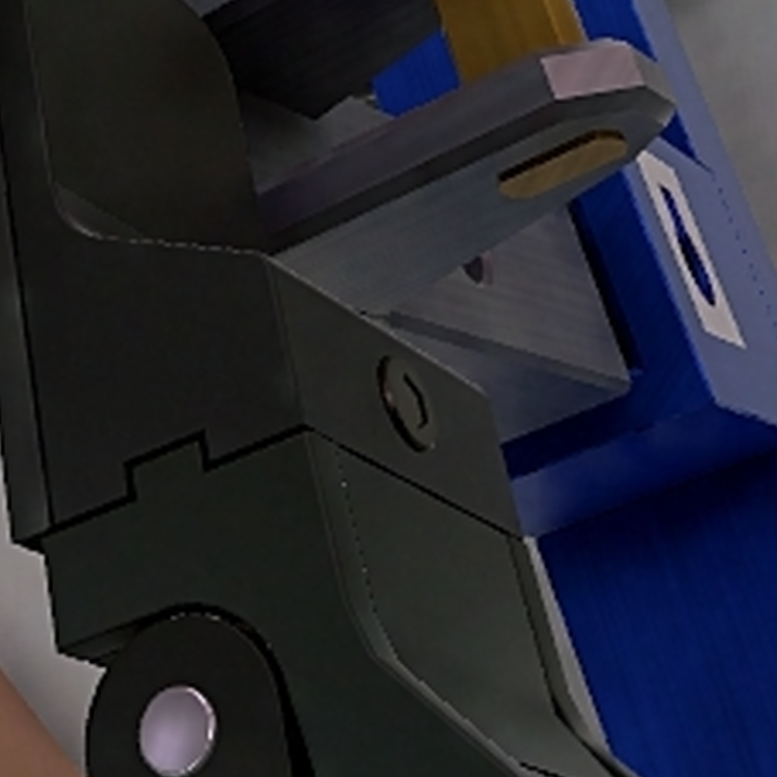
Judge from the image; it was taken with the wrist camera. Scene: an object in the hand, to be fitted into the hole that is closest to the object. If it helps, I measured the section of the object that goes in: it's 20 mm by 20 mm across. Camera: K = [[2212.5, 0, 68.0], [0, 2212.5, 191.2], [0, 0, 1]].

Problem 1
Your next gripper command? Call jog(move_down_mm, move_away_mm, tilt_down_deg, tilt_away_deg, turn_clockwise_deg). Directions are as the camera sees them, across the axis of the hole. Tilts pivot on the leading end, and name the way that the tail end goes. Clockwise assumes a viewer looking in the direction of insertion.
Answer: jog(-1.9, 3.2, -1, -4, 0)
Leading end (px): (501, 329)
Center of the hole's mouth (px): (494, 305)
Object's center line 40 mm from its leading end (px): (300, 267)
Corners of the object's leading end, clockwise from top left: (376, 273), (563, 188), (637, 391), (441, 469)
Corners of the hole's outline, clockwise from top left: (360, 246), (558, 159), (638, 369), (431, 450)
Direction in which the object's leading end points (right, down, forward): [0.55, 0.17, 0.82]
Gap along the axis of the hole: 4.5 mm
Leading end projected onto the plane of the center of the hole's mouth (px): (517, 335)
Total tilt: 3.7°
